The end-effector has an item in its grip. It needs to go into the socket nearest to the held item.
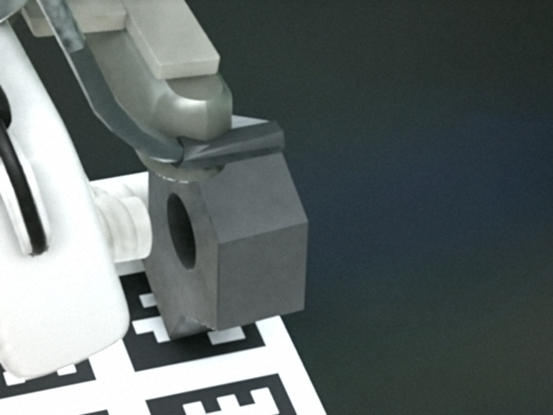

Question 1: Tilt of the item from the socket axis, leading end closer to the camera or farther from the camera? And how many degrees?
Farther, 4.4°

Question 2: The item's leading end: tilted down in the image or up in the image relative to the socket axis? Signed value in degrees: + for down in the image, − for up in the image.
4.4

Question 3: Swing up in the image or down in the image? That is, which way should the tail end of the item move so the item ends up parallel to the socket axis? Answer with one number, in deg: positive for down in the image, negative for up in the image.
4.4
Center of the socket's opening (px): [181, 231]
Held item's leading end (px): [141, 226]
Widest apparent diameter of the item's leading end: 62 px
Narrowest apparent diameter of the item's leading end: 21 px
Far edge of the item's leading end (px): [130, 229]
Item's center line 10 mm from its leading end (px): [112, 231]
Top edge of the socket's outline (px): [171, 192]
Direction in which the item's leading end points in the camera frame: [0.90, -0.14, 0.40]
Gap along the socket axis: 13 mm
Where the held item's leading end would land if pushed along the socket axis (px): [178, 218]
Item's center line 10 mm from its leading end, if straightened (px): [111, 233]
